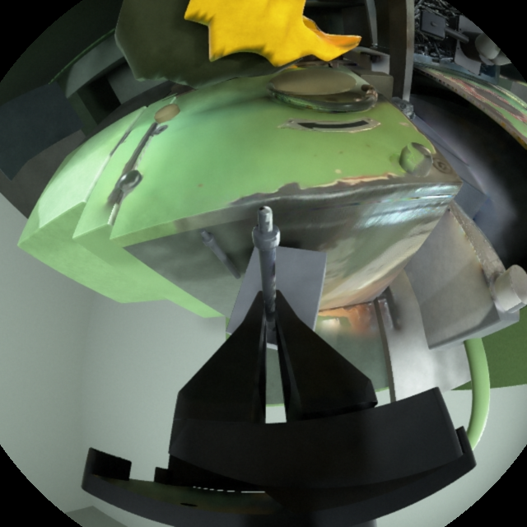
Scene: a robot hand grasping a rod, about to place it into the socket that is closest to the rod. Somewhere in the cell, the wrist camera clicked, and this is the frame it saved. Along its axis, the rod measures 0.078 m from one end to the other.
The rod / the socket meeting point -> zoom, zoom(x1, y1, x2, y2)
zoom(200, 260, 300, 360)
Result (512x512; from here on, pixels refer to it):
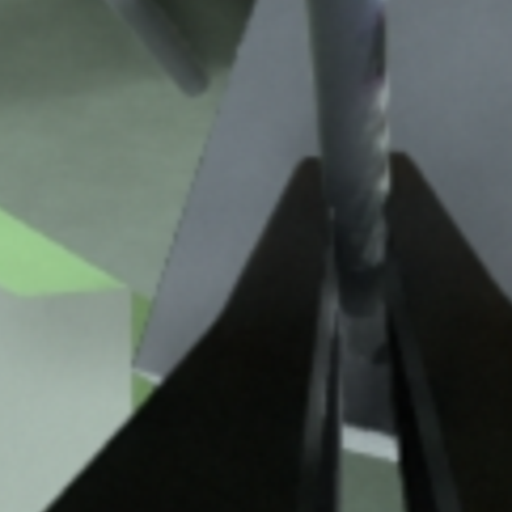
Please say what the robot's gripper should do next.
Swing the rod's rear end 9 degrees to the left and 7 degrees toward the bottom of the picture, pivoting on its leading end. Shift the rod 0.24 cm toward the bottom of the picture. Then guide it straight in.
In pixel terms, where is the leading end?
(360, 296)
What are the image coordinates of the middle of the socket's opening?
(377, 333)
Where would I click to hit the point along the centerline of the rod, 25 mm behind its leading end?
(355, 193)
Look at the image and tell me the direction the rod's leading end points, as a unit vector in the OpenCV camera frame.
[0.05, 0.60, 0.80]
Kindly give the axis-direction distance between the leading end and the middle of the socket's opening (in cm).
0.81
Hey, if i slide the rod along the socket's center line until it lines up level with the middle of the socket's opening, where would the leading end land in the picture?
(373, 313)
